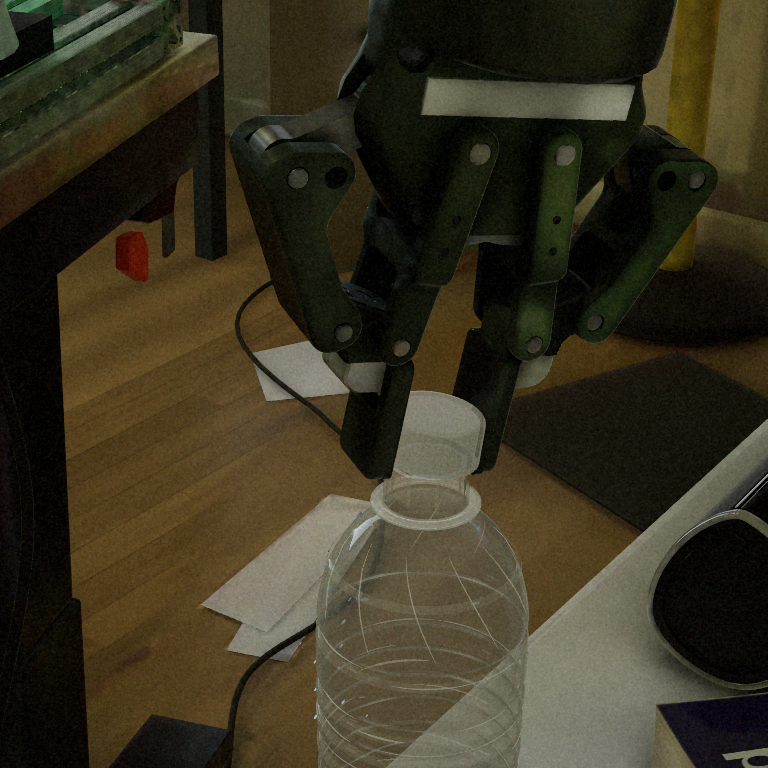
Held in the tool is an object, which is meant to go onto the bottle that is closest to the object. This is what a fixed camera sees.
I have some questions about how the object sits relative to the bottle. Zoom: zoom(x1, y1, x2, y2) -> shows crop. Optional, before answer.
zoom(380, 400, 520, 540)
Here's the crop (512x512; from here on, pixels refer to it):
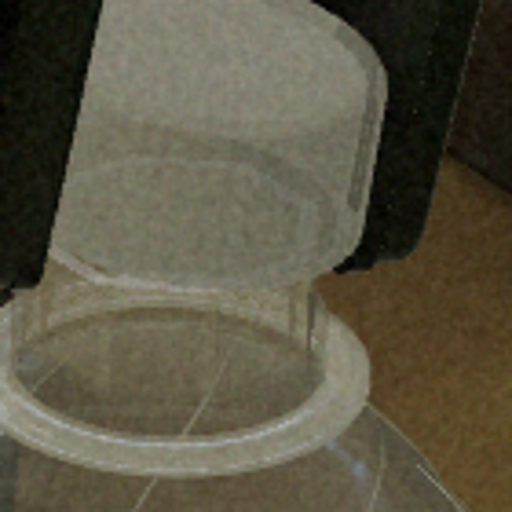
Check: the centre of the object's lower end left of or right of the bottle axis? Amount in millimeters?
Right, 0.3 mm
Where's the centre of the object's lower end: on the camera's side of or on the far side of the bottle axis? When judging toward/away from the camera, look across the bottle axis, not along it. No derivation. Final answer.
Camera's side
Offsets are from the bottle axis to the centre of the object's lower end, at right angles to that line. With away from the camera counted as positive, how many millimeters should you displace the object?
3.0 mm
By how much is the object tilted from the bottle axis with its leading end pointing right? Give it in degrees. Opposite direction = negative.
-8
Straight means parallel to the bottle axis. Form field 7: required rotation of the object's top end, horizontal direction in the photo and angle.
Left, 8°
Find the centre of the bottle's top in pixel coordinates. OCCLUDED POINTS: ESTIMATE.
[172, 223]
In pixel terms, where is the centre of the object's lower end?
[176, 199]
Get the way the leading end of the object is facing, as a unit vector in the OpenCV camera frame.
[-0.15, 0.89, 0.42]
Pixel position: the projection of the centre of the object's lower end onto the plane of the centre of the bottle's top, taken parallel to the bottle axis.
[175, 240]
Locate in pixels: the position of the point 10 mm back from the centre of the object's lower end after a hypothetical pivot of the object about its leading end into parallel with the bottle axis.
[180, 83]
